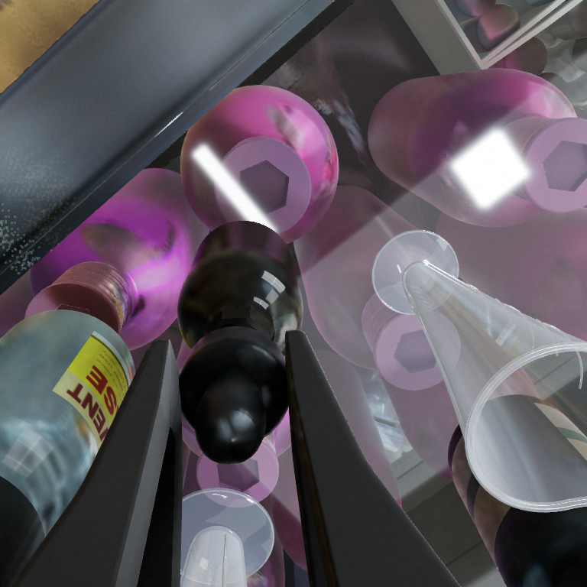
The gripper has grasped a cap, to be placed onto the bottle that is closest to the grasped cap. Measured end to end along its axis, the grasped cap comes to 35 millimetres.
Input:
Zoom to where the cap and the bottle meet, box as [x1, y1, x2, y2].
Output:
[110, 260, 390, 540]
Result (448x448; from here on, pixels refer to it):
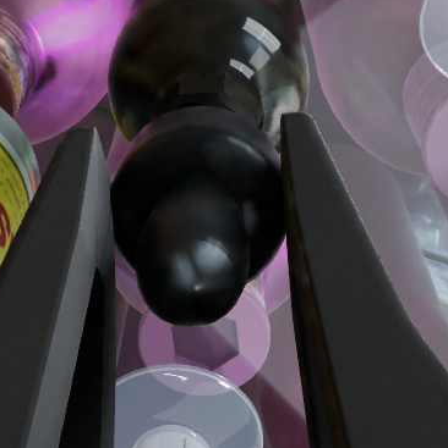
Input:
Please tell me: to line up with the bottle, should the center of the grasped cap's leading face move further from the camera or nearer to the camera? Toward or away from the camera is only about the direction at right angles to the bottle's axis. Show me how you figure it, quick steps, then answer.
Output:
Leading end at (201, 185), bottle at (204, 142)
Gap along the axis ≈ 18.3 mm
Pushed straight on, it lands at (205, 132)
Its miss has a component of 9.9 px nearer to the camera
Scale that way ≈ 6.14 px/mm
Offset = 9.9 / 6.14 = 1.6 mm
Answer: Further
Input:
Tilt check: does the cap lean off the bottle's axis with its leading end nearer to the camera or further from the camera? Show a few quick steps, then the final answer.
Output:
Leading end at (201, 185)
30 mm back along its center line: (191, 270)
If it were straight, that would be at (192, 312)
The difference has a component of 39.3 px nearer to the camera
At about 8.59 px/mm, that's 39.3 / 8.59 = 4.6 mm
Its tail end leans asin(4.6 / 30) = 9° that way, so its leading end points further from the camera
Answer: Further
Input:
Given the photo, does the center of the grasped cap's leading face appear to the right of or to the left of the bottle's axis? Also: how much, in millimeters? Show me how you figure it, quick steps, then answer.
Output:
Leading end at (201, 185), bottle at (204, 142)
Gap along the axis ≈ 18.3 mm
Pushed straight on, it lands at (205, 132)
Its miss has a component of 0.2 px to the right
Scale that way ≈ 6.68 px/mm
Offset = 0.2 / 6.68 = 0.0 mm
Answer: 0.0 mm
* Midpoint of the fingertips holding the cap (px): (192, 147)
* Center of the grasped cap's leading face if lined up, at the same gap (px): (200, 196)
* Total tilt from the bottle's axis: 9 degrees
